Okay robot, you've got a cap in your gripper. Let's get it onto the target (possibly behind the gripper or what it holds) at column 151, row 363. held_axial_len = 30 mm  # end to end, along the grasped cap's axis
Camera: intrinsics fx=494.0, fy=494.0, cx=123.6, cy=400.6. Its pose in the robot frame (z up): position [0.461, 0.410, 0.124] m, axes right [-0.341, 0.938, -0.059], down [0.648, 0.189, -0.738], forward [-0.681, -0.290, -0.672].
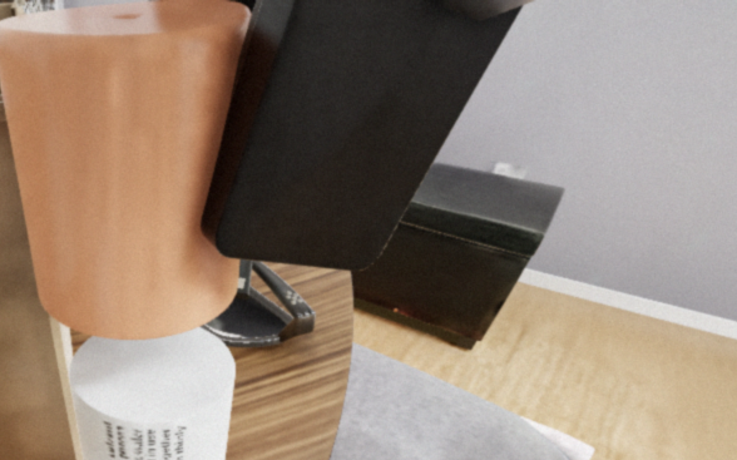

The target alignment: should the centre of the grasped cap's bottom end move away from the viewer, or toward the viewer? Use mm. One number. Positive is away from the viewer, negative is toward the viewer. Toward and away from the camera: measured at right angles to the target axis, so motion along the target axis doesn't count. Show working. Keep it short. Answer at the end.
Bottom at (137,282), target at (151,363)
Gap along the axis ≈ 15.3 mm
Pushed straight on, it lands at (141,367)
Its miss has a component of 3.3 px toward the viewer
Scale that way ≈ 3.84 px/mm
Offset = 3.3 / 3.84 = 0.9 mm
So: +0.9

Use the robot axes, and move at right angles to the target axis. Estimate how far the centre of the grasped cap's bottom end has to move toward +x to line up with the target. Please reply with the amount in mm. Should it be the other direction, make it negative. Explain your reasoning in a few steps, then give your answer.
Move to the right ≈ 1.7 mm, along [-0.33, 0.94, 0.00]
Move away from the viewer ≈ 0.9 mm, along [-0.94, -0.33, 0.00]
x: 1.7 × -0.33 + 0.9 × -0.94 = -1.4 mm
So: -1.4

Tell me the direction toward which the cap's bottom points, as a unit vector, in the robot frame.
[-0.02, -0.01, -1.00]

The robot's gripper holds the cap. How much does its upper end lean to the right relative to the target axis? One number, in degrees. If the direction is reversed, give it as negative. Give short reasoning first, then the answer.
Bottom at (137,282)
20 mm back along its center line: (131,124)
If it were straight, that would be at (129,123)
The difference has a component of 1.5 px to the right
At about 8.86 px/mm, that's 1.5 / 8.86 = 0.2 mm
Its upper end leans asin(0.2 / 20) = 1° that way, so its bottom points to the left
So: +1

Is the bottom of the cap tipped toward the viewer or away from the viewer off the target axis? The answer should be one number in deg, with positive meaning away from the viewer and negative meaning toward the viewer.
+1

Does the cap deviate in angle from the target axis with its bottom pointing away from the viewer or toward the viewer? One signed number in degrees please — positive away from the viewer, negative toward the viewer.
+1

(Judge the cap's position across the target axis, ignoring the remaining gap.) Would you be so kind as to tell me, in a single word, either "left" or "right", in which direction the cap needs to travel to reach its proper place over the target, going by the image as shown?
right

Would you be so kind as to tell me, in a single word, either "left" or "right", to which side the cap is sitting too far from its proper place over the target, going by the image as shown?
left
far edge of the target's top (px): (149,318)
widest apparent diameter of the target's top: 167 px
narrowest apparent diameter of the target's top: 103 px
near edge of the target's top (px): (154,422)
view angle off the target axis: 52°
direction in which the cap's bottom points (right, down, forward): [0.05, 0.72, 0.69]
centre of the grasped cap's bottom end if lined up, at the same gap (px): (149,278)
